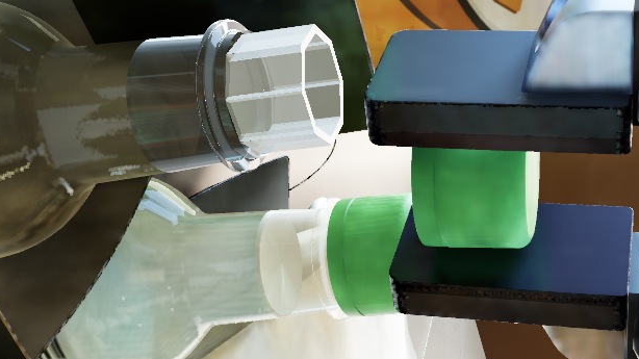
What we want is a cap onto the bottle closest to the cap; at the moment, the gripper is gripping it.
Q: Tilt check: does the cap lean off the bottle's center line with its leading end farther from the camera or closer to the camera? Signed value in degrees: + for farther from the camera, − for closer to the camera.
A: -3

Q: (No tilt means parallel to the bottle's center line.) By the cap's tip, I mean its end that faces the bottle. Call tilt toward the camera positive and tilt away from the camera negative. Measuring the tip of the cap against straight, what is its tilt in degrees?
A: +3°

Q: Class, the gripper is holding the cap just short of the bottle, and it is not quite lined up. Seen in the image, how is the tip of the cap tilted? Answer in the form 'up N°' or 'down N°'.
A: up 7°

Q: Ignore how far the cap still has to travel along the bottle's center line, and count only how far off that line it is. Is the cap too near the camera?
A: Yes

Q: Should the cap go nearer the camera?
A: No

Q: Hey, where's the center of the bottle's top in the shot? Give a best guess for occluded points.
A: (323, 85)

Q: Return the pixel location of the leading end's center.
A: (427, 165)

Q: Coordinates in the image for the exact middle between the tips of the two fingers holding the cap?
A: (393, 174)

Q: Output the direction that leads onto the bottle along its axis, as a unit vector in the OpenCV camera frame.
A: [-0.96, 0.11, 0.26]

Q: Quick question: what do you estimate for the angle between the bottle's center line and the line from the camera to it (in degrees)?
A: 70

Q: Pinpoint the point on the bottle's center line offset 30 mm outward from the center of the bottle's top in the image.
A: (496, 61)

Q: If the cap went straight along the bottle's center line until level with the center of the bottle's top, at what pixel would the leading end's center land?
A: (326, 177)

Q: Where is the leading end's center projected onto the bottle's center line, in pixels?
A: (422, 71)
